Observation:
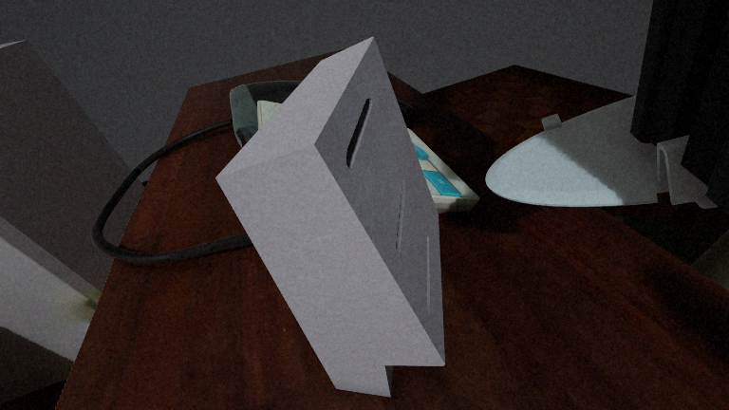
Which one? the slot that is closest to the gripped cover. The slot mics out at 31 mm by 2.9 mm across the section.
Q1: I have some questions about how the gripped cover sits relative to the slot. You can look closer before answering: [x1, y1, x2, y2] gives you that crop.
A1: [290, 10, 690, 410]
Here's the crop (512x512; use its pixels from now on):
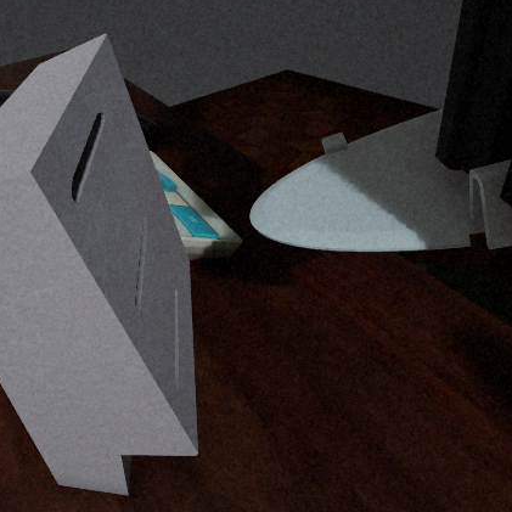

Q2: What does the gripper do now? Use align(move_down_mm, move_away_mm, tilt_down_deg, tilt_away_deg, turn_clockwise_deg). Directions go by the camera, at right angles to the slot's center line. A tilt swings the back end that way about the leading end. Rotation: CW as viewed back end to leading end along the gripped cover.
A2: align(3.8, -2.4, 2, 10, -6)
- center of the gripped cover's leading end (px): (250, 217)
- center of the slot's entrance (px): (142, 258)
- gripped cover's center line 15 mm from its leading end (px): (338, 194)
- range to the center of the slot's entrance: 8.0 cm
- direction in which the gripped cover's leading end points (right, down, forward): [-0.81, 0.22, 0.54]
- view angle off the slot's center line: 75°
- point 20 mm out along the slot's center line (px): (239, 239)
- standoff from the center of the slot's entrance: 22.8 mm
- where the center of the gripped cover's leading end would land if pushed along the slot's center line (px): (141, 241)
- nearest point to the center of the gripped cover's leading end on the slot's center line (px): (254, 236)
